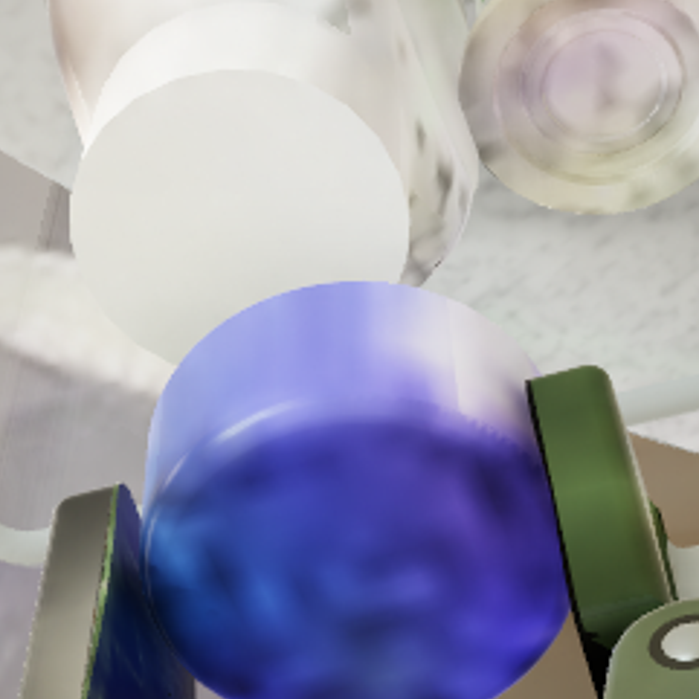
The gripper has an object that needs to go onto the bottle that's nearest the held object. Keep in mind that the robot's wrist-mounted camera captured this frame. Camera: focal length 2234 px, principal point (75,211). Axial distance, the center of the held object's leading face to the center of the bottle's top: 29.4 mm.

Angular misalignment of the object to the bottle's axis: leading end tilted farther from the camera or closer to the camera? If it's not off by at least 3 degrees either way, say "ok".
closer
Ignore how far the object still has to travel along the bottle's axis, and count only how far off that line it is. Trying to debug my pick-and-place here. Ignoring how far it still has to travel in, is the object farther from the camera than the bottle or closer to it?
Farther
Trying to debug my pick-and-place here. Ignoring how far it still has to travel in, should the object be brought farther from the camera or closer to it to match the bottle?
Closer
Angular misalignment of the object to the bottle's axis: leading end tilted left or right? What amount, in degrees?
left, 2 degrees
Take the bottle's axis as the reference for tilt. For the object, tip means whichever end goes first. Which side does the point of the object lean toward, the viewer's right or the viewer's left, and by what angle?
The viewer's left, 2°
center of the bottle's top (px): (239,230)
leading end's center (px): (352,455)
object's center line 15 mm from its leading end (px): (360,566)
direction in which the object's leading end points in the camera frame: [0.06, -0.55, 0.83]
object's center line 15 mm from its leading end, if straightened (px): (354,553)
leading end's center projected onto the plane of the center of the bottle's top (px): (349,295)
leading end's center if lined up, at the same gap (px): (229,384)
